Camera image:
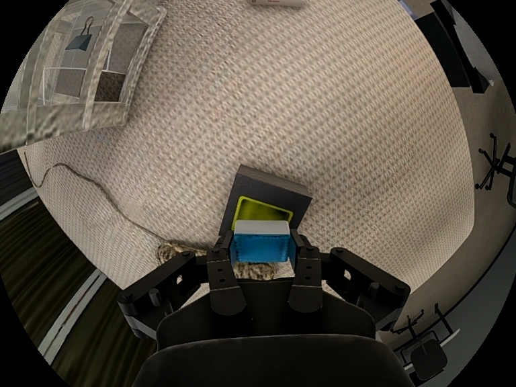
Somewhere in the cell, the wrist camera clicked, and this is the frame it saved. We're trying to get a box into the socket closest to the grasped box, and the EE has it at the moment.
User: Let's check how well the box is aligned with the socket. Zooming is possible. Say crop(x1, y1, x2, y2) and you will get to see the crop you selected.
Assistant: crop(220, 150, 340, 270)
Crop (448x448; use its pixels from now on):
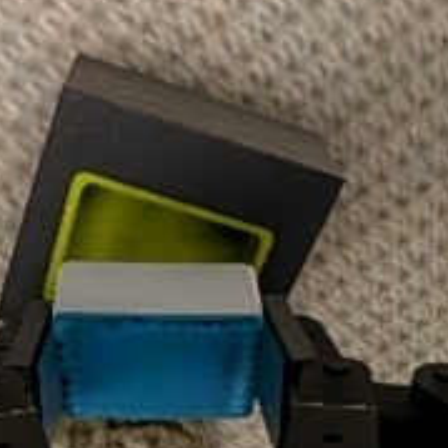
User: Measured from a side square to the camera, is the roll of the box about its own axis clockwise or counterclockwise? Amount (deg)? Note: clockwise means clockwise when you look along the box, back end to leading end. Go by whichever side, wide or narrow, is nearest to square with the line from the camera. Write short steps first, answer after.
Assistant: Across its leading end, its midline runs from (62, 311) to (250, 313)
Square to the camera, that would run from (63, 316) to (250, 309)
So it's rolled about 4° clockwise
Answer: Clockwise, 4°
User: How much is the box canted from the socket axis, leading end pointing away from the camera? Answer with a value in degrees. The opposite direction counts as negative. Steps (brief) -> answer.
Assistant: If it were straight, the box would be seen about 35° from end-on
It's seen about 42° from end-on
Its back end leans 42 - 35 = 7° away from the camera, so its leading end points towards the camera
Answer: -7
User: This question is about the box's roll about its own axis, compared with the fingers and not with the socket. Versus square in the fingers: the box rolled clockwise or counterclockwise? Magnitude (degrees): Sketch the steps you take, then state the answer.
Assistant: Across its leading end, its midline runs from (62, 311) to (250, 313)
Square in the fingers, that would run from (63, 314) to (250, 310)
So it's rolled about 2° clockwise
Answer: Clockwise, 2°
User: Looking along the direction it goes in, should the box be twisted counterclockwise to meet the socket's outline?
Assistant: No.
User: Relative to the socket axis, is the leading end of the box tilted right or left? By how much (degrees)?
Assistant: Left, 1°
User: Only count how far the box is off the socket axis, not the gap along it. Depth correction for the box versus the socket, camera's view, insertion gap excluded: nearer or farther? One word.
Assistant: nearer
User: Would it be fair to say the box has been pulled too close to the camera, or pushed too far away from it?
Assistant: pushed
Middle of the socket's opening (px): (155, 268)
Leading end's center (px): (156, 313)
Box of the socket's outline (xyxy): [47, 180, 268, 344]
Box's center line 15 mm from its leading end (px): (158, 358)
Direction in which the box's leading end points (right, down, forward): [-0.01, -0.49, 0.87]
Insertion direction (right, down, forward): [0.01, -0.38, 0.93]
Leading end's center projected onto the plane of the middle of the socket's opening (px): (156, 280)
